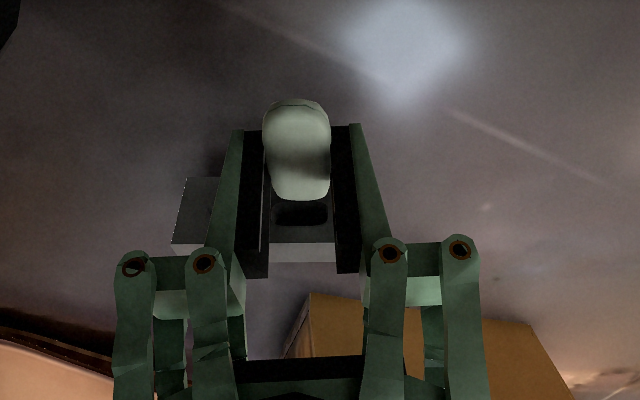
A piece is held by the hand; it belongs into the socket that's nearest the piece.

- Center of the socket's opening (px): (299, 213)
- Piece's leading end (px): (302, 197)
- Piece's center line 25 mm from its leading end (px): (299, 164)
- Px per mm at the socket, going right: 2.2
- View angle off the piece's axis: 31°
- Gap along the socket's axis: 7 mm
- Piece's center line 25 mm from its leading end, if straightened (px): (298, 161)
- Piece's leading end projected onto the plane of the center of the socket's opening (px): (303, 205)
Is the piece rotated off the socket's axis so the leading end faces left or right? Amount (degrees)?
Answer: 0°
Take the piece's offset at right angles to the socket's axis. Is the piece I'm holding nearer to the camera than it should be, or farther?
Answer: It's farther than it should be.
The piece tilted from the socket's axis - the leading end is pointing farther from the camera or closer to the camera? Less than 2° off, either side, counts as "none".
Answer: Farther
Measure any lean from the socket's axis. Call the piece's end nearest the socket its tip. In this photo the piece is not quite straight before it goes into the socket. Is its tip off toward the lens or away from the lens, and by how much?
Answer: Away from the lens, 4°
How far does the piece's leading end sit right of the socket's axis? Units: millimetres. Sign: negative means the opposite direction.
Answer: 2
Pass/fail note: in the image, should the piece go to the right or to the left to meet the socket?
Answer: To the left
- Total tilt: 4°
